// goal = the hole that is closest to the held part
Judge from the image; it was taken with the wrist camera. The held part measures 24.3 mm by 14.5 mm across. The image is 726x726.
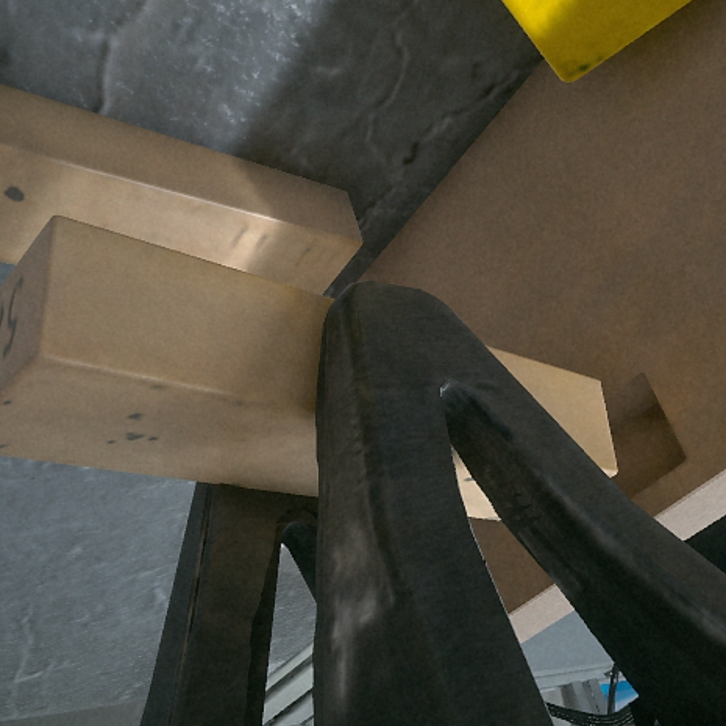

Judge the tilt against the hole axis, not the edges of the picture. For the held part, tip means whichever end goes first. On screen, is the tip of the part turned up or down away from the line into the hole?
down
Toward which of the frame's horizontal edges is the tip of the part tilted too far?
Toward the bottom edge
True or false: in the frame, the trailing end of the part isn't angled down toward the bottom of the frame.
True
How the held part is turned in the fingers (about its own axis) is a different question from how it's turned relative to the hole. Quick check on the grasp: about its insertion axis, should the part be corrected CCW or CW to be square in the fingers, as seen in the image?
CCW
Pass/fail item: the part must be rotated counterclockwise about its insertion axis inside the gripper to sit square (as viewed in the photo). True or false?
True
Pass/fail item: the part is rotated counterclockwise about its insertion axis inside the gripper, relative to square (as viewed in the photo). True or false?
False
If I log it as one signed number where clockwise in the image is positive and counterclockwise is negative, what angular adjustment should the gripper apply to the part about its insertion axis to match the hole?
-12.1°
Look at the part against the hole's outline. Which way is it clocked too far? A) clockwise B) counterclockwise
A
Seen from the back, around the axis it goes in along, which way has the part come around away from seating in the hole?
Clockwise
